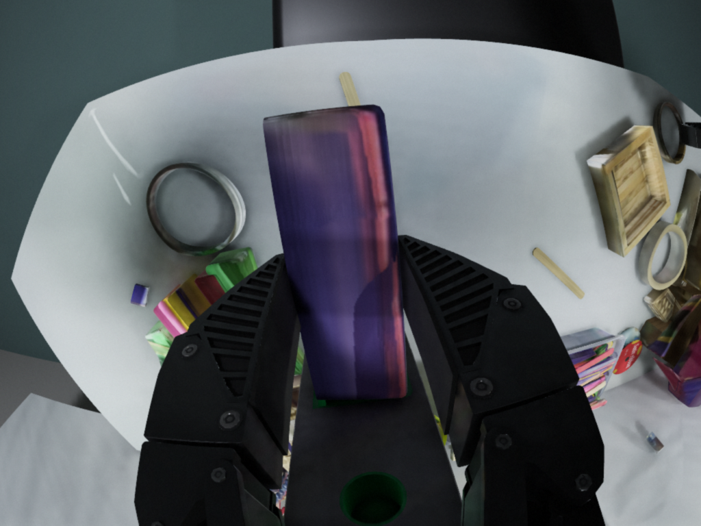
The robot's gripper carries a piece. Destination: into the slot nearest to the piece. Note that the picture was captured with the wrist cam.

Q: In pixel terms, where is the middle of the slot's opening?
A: (361, 386)
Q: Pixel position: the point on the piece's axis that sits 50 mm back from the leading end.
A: (350, 302)
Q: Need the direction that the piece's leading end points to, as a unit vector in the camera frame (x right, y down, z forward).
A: [0.11, 0.89, 0.44]
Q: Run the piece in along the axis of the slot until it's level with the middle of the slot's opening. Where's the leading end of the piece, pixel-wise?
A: (362, 389)
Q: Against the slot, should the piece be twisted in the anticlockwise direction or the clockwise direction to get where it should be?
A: anticlockwise
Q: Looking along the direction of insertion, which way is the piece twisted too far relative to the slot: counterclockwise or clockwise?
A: clockwise
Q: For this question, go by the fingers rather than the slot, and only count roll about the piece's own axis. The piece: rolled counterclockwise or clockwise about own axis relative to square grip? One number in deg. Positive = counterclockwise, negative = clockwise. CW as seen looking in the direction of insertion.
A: -6
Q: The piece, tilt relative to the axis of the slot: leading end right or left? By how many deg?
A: Left, 1°
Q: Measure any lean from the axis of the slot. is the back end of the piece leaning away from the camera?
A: no
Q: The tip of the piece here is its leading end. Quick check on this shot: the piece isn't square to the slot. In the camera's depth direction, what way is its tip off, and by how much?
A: Away from the camera, 6°
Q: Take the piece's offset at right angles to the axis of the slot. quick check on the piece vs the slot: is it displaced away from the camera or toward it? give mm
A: toward the camera, 2.0 mm
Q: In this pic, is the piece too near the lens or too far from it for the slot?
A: Too near
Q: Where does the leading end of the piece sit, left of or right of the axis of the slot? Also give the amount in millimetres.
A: Right, 0.4 mm
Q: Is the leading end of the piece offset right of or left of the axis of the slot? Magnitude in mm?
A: Right, 0.4 mm
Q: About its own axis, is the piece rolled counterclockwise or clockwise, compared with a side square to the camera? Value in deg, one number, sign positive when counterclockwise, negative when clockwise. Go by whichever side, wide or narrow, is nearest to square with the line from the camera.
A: -7
